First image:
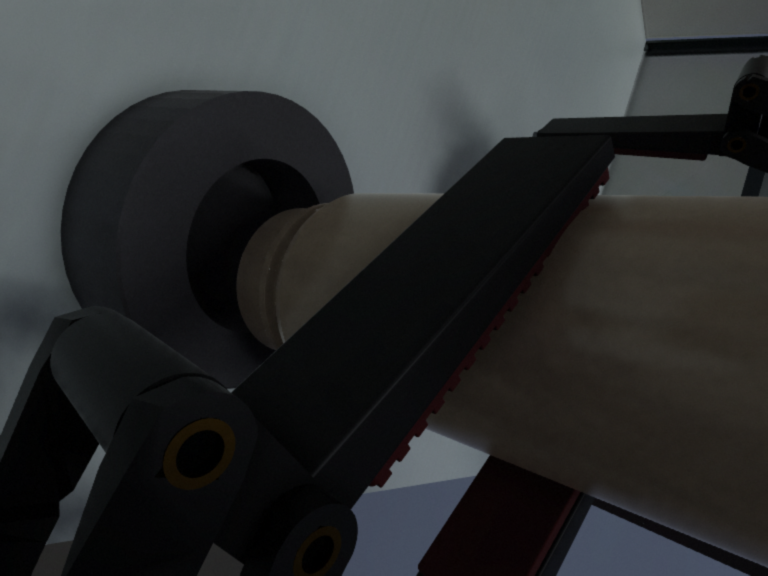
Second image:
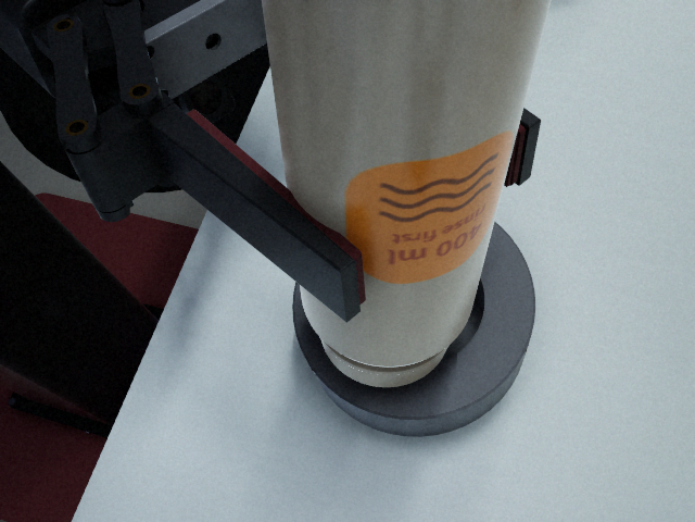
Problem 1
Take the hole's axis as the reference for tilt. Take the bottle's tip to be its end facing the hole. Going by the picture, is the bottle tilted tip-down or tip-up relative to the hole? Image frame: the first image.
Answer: tip-down
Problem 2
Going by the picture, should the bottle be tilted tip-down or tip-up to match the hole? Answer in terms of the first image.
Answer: tip-up
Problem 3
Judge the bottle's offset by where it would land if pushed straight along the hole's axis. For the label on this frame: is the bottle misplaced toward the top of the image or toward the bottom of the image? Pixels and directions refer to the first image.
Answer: Bottom
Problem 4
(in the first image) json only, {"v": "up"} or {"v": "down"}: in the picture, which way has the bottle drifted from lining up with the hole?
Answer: {"v": "down"}
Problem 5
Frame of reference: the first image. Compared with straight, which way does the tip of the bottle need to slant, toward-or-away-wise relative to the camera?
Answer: Toward the camera
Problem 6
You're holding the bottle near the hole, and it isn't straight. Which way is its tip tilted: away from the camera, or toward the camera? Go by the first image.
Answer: away
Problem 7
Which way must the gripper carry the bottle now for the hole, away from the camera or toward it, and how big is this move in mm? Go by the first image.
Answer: Toward the camera, 14.5 mm.
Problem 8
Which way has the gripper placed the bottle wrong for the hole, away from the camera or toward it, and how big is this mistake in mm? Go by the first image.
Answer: Away from the camera, 14.5 mm.
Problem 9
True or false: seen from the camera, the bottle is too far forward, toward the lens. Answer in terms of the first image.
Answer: False
